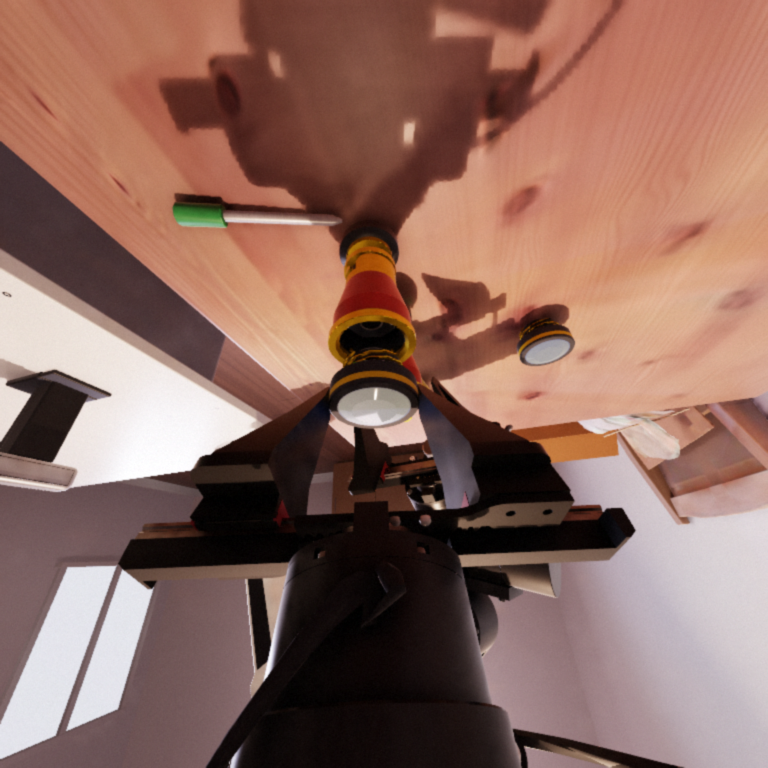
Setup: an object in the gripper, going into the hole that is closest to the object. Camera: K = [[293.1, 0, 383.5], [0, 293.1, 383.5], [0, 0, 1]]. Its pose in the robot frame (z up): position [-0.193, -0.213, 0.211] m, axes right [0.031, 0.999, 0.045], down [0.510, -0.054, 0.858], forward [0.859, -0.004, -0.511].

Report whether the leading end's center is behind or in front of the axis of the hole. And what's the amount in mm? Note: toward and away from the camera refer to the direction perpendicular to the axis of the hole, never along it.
11 mm behind

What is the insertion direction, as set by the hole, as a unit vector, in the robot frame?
[0.00, 0.00, -1.00]

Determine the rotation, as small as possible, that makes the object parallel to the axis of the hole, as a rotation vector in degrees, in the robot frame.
[0, 5, 0]

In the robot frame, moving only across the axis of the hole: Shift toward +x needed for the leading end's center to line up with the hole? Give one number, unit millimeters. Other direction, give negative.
-11

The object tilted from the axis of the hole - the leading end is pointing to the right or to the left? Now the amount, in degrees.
0°

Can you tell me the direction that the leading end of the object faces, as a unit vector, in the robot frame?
[0.09, 0.00, -1.00]

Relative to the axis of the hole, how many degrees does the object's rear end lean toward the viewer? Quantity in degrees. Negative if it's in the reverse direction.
5

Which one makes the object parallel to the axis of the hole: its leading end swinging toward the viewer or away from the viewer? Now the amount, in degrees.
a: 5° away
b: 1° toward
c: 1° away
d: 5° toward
d

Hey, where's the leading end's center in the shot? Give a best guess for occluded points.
[373, 361]

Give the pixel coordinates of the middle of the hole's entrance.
[372, 346]

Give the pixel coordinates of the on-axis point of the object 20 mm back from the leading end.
[373, 387]

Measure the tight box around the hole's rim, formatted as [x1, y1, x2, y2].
[336, 321, 407, 366]

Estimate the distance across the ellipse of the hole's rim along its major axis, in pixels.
71

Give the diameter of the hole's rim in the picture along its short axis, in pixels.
44

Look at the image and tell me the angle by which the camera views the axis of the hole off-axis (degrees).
52

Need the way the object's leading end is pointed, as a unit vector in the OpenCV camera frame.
[-0.04, -0.81, 0.58]

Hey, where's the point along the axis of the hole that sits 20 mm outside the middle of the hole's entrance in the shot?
[373, 373]

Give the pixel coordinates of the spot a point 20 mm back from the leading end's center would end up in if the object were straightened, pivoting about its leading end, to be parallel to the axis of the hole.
[374, 388]

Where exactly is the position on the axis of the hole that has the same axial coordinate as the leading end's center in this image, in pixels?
[372, 350]

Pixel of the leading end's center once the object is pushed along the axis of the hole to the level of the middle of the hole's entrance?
[373, 357]
